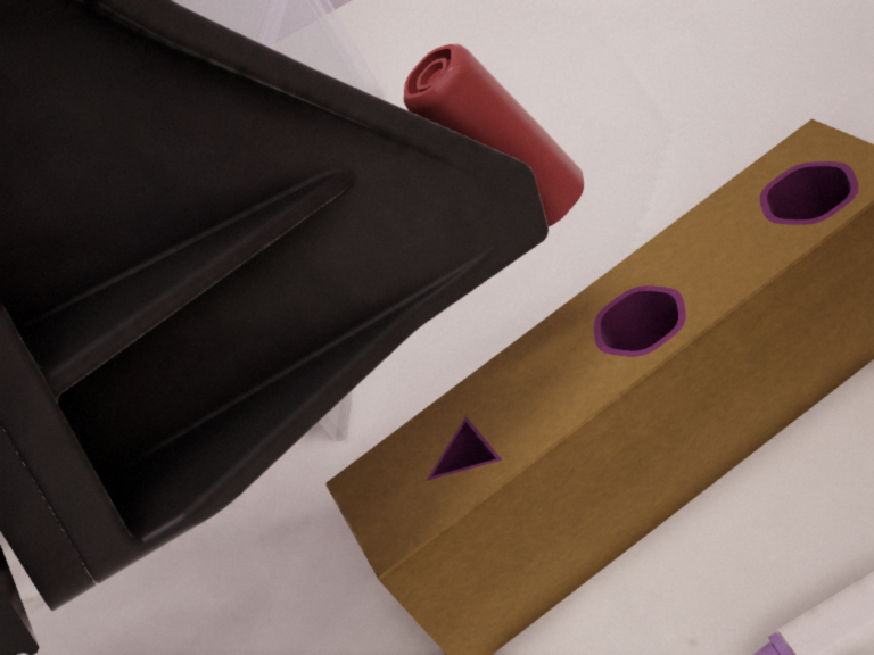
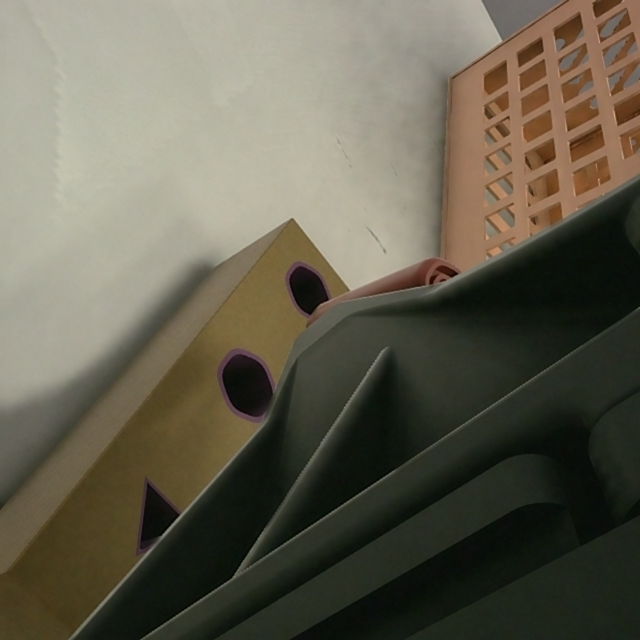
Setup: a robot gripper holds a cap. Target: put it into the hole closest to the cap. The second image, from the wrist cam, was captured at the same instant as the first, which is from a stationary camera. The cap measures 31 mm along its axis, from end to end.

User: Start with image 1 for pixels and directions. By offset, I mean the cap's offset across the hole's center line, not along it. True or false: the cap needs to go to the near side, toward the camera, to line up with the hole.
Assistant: True
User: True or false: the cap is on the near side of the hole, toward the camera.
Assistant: False
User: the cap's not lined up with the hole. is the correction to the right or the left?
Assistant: to the right
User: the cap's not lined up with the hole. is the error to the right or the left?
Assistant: to the left
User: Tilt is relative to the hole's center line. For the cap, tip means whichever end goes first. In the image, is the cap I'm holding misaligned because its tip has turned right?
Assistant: Yes
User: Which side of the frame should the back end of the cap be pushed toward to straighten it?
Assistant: Right
